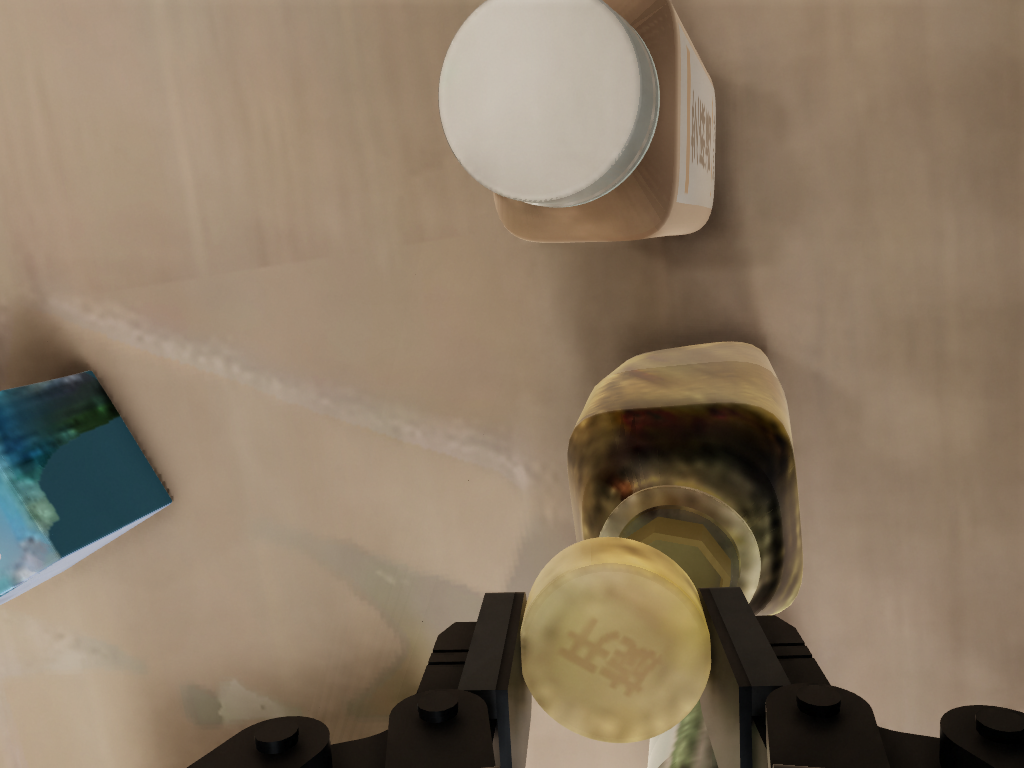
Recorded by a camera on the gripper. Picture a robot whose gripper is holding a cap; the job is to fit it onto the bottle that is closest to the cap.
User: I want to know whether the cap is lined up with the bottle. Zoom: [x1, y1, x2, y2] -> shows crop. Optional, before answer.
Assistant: [440, 328, 880, 768]
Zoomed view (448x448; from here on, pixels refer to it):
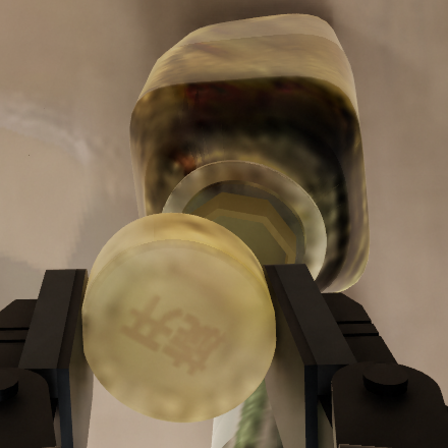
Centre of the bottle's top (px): (234, 265)
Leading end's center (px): (176, 297)
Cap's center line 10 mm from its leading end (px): (179, 319)
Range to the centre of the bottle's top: 19.1 cm
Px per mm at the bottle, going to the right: 5.1
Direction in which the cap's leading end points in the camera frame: [0.06, -0.07, 1.00]
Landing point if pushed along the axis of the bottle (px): (197, 224)
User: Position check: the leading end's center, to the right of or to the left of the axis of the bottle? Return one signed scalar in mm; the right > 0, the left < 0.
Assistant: -8.9
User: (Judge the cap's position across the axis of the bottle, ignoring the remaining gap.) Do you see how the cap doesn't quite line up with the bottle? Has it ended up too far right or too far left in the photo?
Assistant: It's ended up too far left.
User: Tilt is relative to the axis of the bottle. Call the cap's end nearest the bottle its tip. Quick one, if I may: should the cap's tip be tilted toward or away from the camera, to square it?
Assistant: Toward
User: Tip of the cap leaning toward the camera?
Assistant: No
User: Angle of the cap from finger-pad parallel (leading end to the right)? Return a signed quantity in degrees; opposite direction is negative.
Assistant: -1
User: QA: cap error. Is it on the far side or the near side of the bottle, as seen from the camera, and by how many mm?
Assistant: Near side, 6.7 mm
